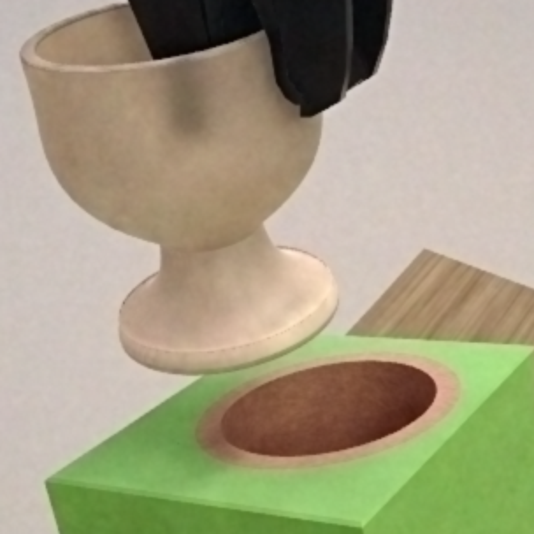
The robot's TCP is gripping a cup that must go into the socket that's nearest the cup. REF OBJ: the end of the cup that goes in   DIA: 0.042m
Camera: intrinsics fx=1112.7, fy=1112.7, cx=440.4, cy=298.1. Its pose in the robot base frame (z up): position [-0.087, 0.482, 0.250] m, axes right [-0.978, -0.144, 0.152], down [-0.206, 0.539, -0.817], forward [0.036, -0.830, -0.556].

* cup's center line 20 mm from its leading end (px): x=209, y=221
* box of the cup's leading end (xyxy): [121, 262, 339, 376]
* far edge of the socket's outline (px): x=317, y=366
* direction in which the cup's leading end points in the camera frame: [0.11, 0.86, 0.49]
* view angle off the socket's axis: 67°
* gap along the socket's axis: 21.0 mm
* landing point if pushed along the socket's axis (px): x=252, y=413

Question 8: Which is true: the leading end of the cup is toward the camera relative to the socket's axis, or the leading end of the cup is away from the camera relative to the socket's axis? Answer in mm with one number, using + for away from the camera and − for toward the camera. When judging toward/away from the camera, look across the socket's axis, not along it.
3.6

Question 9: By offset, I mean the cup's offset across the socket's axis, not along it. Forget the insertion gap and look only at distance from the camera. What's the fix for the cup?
Move it toward the camera.

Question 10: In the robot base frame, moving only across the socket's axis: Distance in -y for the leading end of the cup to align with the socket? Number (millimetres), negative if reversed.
2.3

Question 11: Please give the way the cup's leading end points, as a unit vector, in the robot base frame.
[-0.27, 0.04, -0.96]

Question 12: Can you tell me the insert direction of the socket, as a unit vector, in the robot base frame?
[-0.32, 0.21, -0.92]

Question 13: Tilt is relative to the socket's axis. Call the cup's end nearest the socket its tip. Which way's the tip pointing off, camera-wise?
Away from the camera.

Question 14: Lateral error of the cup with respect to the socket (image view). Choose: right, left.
Left

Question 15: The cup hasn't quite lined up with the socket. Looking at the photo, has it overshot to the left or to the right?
It has overshot to the left.
